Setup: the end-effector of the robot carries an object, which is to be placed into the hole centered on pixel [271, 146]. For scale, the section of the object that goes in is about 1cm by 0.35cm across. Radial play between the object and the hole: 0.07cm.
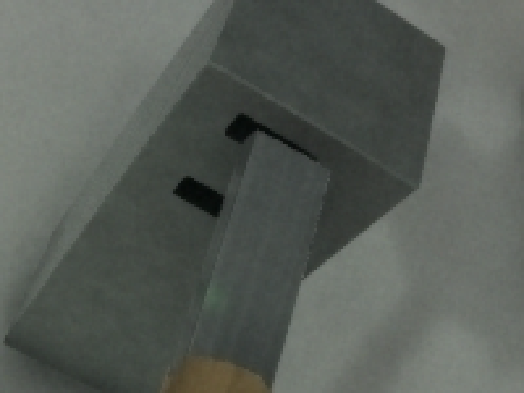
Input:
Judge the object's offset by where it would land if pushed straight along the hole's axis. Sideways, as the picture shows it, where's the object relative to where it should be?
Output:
Too far right
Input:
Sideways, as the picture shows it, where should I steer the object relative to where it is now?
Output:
Further left
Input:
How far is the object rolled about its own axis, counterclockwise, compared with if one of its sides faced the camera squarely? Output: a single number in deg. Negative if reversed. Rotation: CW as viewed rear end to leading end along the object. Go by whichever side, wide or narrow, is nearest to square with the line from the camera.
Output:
-22
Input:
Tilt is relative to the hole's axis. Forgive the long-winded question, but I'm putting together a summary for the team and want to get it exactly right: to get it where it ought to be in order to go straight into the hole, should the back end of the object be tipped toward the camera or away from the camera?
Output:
Toward
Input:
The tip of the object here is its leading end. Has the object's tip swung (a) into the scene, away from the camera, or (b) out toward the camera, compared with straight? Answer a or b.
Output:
b
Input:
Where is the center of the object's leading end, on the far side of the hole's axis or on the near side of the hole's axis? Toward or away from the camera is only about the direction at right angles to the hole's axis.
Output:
near side
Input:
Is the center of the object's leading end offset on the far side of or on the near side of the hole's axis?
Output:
near side
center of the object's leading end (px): x=287, y=154
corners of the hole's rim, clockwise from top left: x=240, y=111, x=320, y=159, x=300, y=178, x=221, y=133
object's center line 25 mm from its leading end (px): x=229, y=352
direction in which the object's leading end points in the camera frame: [0.29, -0.91, 0.29]
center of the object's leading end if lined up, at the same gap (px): x=257, y=186
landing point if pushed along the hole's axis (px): x=300, y=113
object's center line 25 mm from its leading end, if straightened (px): x=229, y=335
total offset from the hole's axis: 7.3 mm
